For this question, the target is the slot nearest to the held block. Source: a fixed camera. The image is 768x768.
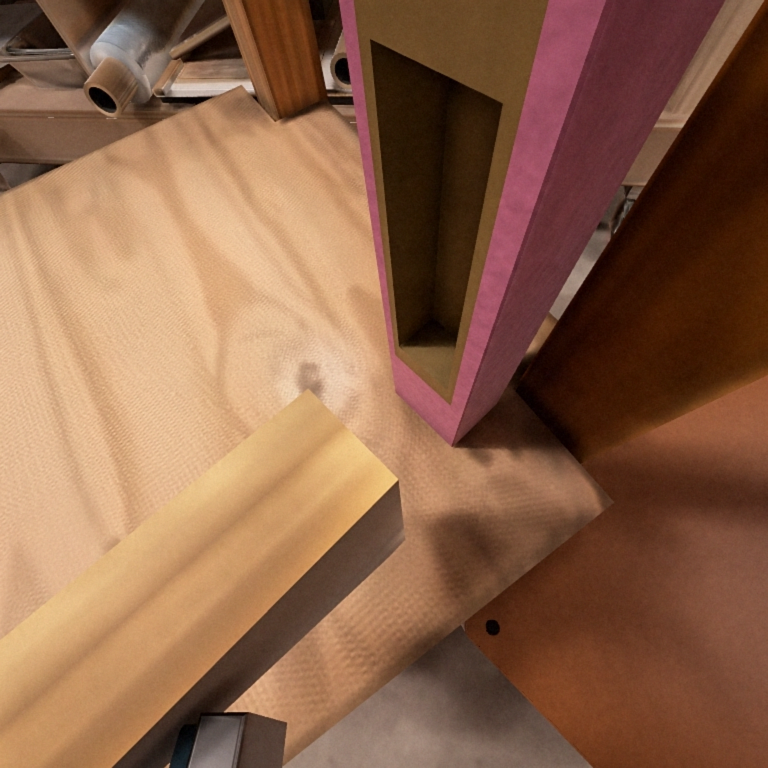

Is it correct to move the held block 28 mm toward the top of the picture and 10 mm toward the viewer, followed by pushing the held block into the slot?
Not yet. Tilt the held block's back end 4° away from the viewer, pivoting on its leading end. Roll it 2° clockwise, as seen from its back end. Then make that move, and guide it straight in.
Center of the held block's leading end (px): (374, 492)
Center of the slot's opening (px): (424, 286)
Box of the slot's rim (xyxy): [369, 38, 503, 390]
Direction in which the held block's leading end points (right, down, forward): [0.72, -0.63, 0.29]
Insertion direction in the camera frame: [0.74, -0.64, 0.22]
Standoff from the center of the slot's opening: 38 mm
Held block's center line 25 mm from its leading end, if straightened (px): (288, 574)
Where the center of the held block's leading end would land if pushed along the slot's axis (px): (487, 385)
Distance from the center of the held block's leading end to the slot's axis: 29 mm
